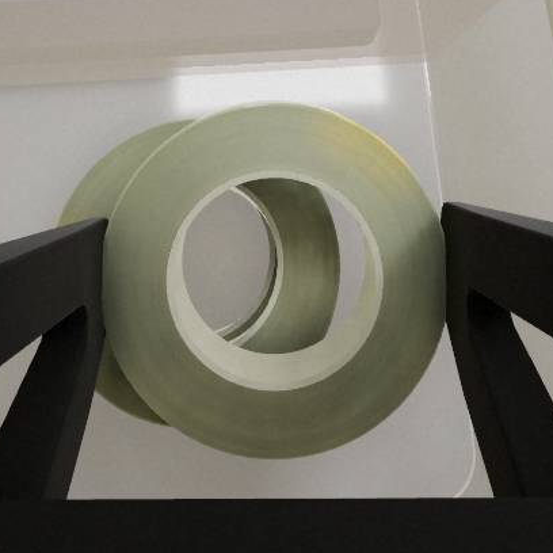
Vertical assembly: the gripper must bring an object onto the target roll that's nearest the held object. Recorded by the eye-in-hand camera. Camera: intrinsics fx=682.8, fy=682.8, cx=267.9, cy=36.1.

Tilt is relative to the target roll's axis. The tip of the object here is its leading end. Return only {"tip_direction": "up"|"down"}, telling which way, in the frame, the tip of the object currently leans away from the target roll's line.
{"tip_direction": "up"}
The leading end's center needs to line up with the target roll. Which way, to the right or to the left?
Left
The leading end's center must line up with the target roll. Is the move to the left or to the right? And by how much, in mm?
14.4 mm left
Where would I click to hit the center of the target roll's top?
[193, 262]
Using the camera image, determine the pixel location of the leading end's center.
[273, 260]
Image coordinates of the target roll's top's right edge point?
[341, 262]
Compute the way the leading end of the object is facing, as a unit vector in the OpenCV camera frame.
[-0.01, 0.05, 1.00]
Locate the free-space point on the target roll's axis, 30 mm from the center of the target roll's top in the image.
[165, 258]
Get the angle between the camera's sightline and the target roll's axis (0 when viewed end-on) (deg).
7
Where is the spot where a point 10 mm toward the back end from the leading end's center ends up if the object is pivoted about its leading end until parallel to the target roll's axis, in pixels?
[272, 259]
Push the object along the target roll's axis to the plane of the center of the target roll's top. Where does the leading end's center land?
[274, 261]
